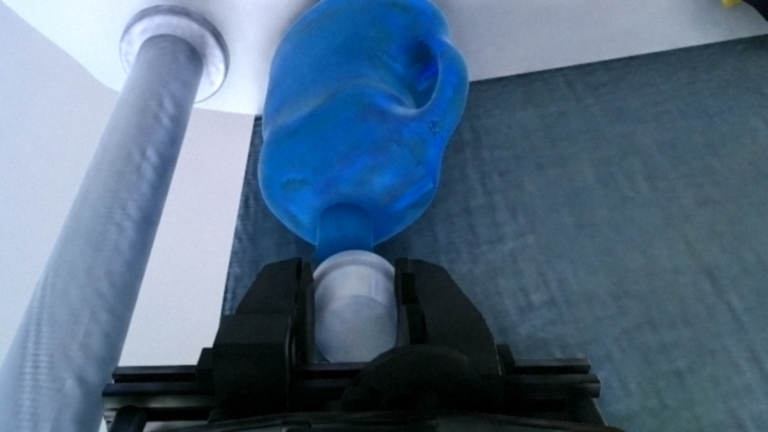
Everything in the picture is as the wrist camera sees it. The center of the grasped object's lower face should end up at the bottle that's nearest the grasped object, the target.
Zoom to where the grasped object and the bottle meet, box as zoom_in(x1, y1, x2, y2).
zoom_in(230, 210, 450, 430)
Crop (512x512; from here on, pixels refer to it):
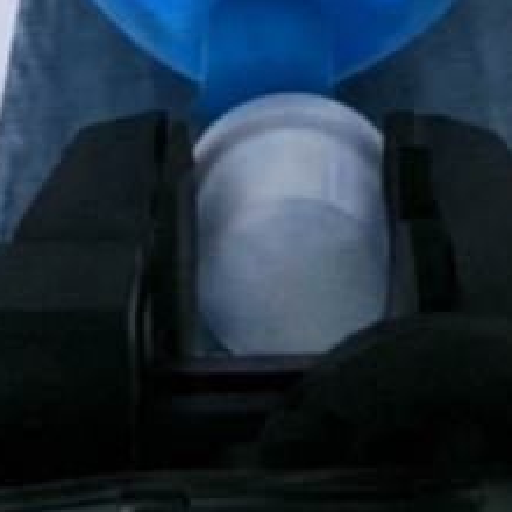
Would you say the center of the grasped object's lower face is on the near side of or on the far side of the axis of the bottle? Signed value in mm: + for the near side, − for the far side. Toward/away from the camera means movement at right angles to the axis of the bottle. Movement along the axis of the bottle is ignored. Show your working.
Leading end at (292, 194), bottle at (266, 102)
Gap along the axis ≈ 7.7 mm
Pushed straight on, it lands at (293, 145)
Its miss has a component of 42.5 px to the far side
Scale that way ≈ 5.84 px/mm
Offset = 42.5 / 5.84 = 7.3 mm
=> -7.3
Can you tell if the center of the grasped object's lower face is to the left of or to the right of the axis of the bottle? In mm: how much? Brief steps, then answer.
Leading end at (292, 194), bottle at (266, 102)
Gap along the axis ≈ 7.7 mm
Pushed straight on, it lands at (293, 145)
Its miss has a component of 28.3 px right
Scale that way ≈ 8.49 px/mm
Offset = 28.3 / 8.49 = 3.3 mm
=> right, 3.3 mm
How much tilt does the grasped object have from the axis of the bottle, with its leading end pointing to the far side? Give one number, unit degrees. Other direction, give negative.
25
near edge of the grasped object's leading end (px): (295, 91)
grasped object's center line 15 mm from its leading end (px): (292, 251)
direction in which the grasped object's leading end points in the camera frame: [-0.03, -0.30, 0.95]
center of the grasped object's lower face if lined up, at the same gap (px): (264, 151)
